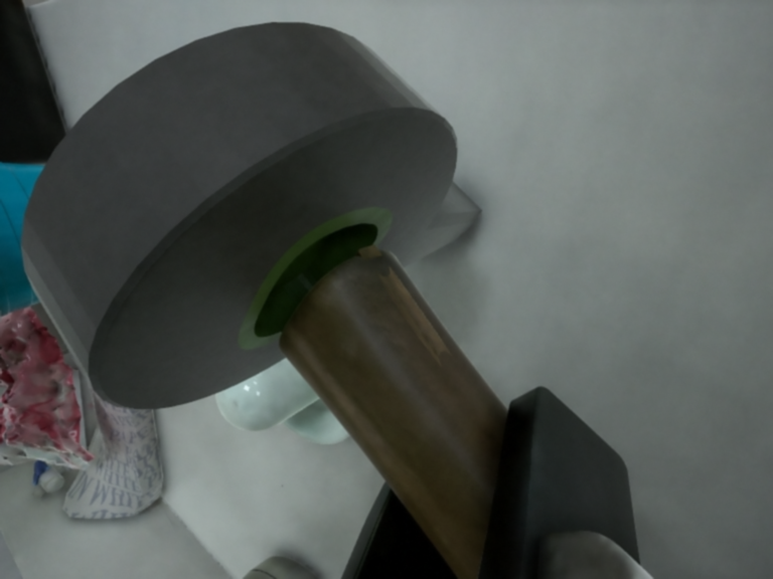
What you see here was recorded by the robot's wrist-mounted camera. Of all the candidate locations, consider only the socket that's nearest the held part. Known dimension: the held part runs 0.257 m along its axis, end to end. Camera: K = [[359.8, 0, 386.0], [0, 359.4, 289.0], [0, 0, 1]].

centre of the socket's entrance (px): [317, 283]
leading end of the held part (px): [331, 295]
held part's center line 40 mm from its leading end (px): [448, 442]
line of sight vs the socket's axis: 70°
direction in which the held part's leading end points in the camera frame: [-0.63, -0.75, 0.21]
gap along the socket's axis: 3.2 mm
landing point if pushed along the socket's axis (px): [322, 285]
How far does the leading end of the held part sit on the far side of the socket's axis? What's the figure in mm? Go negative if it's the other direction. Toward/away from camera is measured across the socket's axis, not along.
3.0
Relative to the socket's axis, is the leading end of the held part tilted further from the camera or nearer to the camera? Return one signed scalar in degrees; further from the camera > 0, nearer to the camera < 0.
0
